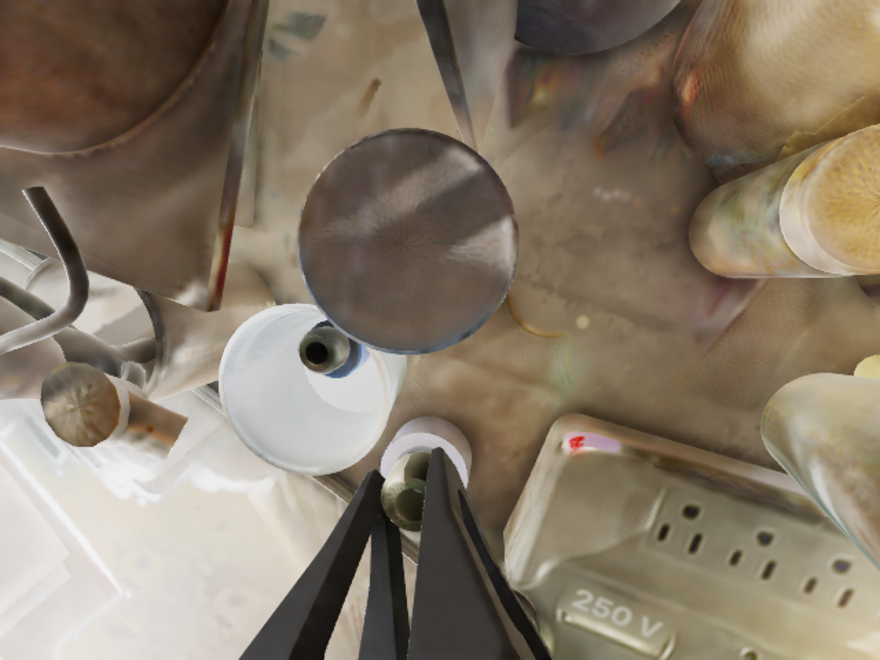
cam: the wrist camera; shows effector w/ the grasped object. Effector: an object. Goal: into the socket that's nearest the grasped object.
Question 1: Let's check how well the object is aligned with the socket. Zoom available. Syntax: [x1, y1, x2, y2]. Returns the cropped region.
[340, 330, 530, 520]
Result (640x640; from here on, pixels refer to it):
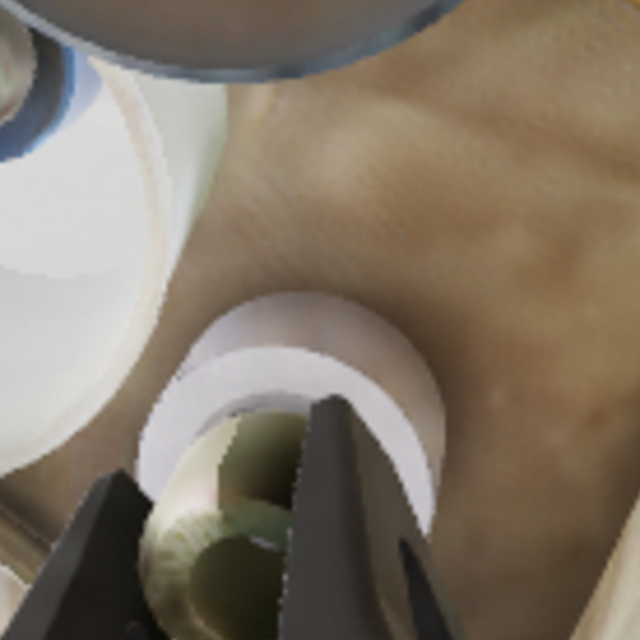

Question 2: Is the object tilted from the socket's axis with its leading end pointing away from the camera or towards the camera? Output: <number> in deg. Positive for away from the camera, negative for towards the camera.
0
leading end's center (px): (278, 501)
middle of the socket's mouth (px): (282, 488)
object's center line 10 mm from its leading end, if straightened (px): (259, 550)

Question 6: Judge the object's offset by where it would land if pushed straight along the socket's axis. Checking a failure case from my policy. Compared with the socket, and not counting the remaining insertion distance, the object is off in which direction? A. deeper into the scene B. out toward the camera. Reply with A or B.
B

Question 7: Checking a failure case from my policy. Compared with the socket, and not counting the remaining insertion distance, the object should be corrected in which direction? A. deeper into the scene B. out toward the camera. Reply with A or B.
A
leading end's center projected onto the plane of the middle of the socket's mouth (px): (321, 389)
